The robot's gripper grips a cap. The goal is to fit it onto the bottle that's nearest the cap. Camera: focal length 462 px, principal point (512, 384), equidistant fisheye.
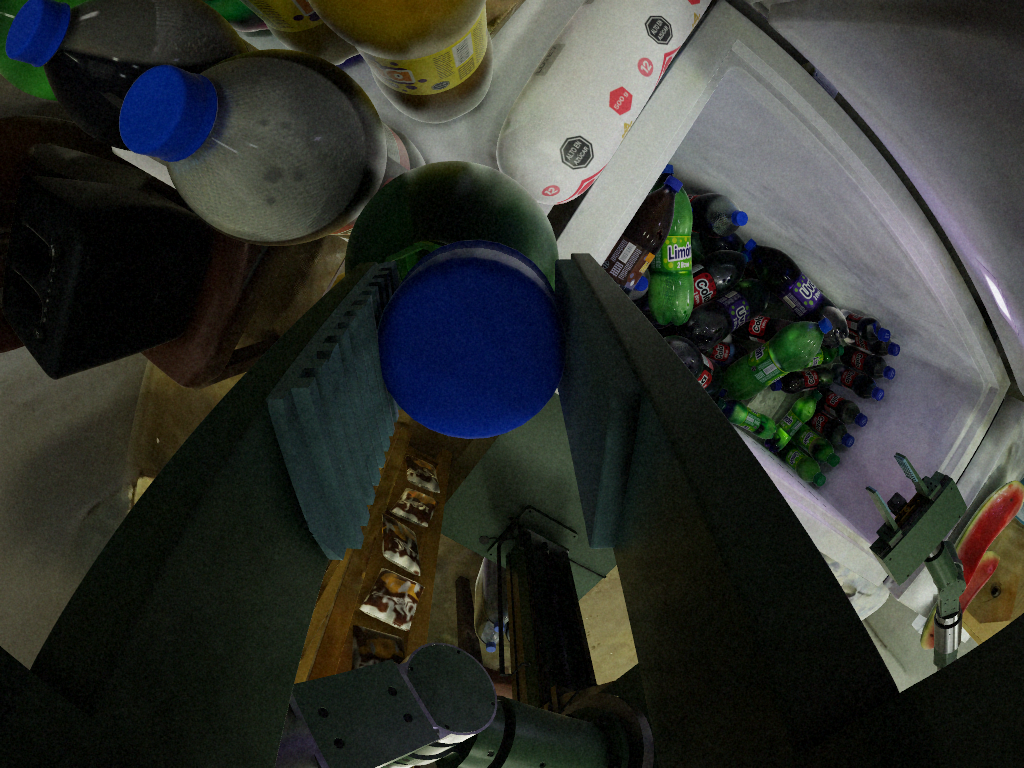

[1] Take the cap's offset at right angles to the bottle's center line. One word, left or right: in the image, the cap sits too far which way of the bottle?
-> right
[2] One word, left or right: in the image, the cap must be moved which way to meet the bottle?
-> left
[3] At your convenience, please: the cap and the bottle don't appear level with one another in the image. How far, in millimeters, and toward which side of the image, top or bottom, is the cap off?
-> Toward the bottom, 3 mm
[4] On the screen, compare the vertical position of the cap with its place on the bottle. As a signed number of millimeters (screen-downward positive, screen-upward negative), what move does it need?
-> -3 mm
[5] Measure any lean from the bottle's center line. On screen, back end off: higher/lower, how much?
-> Lower, 5°
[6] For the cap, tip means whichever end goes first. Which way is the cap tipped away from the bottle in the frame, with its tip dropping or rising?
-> rising
